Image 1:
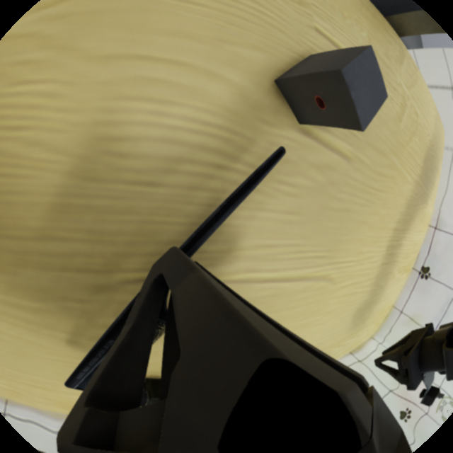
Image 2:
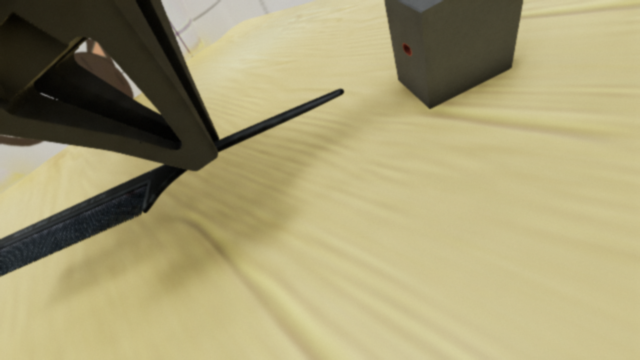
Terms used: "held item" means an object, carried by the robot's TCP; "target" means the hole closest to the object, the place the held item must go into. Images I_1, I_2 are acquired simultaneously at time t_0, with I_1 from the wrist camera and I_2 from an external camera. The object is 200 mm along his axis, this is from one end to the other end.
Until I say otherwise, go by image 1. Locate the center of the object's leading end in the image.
(284, 148)

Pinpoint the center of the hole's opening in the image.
(320, 102)

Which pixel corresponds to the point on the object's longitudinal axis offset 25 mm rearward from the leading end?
(248, 184)

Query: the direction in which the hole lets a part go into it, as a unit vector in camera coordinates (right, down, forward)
[0.68, -0.73, -0.02]

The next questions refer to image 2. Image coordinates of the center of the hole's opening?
(407, 49)

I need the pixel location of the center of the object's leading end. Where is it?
(343, 90)

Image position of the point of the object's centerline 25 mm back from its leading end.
(294, 112)

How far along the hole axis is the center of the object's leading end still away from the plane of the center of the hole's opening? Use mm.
34.5 mm

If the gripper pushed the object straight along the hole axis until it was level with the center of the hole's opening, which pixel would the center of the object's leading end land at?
(412, 54)

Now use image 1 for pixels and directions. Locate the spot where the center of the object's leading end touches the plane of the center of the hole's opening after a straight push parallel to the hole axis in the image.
(322, 109)

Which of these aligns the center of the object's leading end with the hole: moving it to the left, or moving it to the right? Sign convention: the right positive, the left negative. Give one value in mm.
-3.4

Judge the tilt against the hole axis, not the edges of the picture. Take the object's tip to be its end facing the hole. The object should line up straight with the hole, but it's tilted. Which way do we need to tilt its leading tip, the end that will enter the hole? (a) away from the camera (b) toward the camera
b

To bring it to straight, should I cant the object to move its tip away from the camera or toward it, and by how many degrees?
Tip toward the camera, 4°

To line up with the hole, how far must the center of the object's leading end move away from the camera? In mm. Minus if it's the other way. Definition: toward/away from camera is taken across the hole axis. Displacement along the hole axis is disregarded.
-2.9

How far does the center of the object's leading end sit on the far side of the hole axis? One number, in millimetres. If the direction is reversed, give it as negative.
2.9
